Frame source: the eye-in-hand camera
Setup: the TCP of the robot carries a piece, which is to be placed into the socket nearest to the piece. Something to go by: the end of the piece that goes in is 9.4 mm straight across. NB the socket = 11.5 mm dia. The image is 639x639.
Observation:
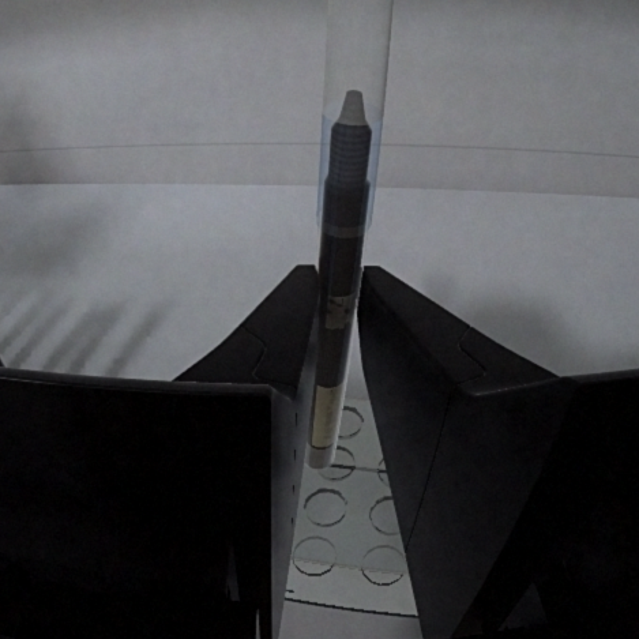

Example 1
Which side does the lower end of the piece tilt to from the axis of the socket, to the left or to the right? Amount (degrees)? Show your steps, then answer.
Lower end at (318,457)
50 mm back along its center line: (330,350)
If it were straight, that would be at (305,346)
The difference has a component of 24.5 px to the right
At about 4.33 px/mm, that's 24.5 / 4.33 = 5.7 mm
Its rear end leans asin(5.7 / 50) = 7° that way, so its lower end points to the left
So: Left, 7°
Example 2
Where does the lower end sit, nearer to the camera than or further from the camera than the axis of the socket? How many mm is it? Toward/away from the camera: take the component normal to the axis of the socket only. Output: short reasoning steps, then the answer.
Lower end at (318,457), socket at (335,462)
Gap along the axis ≈ 1.9 mm
Pushed straight in, it lands at (318,460)
Its miss has a component of 3.1 px further from the camera
Scale that way ≈ 2.77 px/mm
Offset = 3.1 / 2.77 = 1.1 mm
So: Further, 1.1 mm
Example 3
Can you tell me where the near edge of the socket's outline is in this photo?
(337,478)
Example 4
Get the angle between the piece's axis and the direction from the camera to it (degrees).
30°
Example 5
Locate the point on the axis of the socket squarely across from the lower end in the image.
(335,458)
